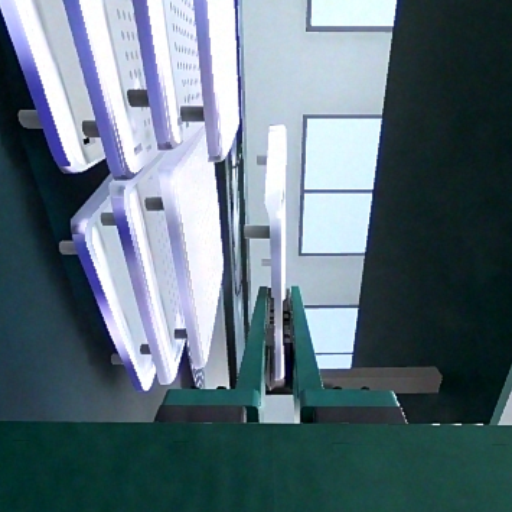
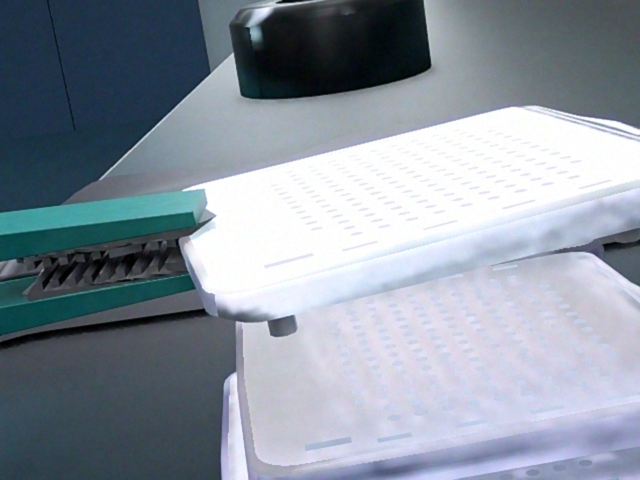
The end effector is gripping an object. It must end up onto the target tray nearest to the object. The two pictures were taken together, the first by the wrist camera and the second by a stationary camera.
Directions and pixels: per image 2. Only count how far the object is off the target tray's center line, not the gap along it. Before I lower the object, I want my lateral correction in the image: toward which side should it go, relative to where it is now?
The right.
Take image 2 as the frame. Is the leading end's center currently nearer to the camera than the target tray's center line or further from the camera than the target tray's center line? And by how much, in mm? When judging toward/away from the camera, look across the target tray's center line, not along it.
nearer, 4.6 mm
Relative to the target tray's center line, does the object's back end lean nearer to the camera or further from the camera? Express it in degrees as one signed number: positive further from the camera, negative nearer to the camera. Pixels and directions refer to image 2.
0
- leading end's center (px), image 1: (255, 251)
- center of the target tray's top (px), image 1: (208, 240)
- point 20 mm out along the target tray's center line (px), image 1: (240, 239)
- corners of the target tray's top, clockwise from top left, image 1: (211, 123), (224, 269), (205, 376), (173, 174)
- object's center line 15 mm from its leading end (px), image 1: (279, 251)
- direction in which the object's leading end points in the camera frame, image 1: [-1.00, -0.01, 0.04]
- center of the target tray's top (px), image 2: (456, 340)
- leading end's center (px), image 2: (411, 244)
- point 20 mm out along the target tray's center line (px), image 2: (448, 271)
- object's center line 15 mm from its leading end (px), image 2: (400, 189)
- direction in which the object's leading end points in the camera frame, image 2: [0.21, 0.94, 0.26]
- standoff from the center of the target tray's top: 30.0 mm
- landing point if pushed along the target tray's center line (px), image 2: (425, 350)
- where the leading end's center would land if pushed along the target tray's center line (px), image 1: (207, 251)
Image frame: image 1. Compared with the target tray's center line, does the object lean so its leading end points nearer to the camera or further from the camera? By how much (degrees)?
further, 3°
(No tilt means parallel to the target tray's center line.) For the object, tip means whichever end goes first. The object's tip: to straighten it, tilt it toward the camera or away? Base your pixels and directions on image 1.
Toward, by 3°.
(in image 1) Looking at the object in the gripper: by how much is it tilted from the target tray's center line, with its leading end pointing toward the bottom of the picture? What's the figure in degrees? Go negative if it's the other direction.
-1
